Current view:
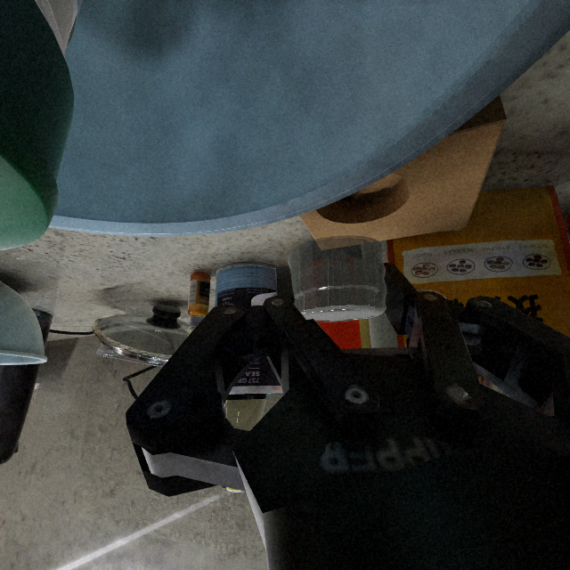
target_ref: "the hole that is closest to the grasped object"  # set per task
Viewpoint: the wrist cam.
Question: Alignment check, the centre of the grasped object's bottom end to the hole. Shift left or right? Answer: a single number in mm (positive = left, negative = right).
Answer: -16.7
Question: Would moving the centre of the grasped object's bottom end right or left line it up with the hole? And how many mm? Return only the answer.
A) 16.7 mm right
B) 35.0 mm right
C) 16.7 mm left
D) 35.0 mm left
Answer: A
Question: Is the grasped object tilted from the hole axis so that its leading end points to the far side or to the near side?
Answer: Near side
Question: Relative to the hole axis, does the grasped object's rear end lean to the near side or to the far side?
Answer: Far side
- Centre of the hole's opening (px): [361, 200]
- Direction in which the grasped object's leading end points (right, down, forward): [-0.03, -0.97, 0.23]
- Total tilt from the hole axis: 5°
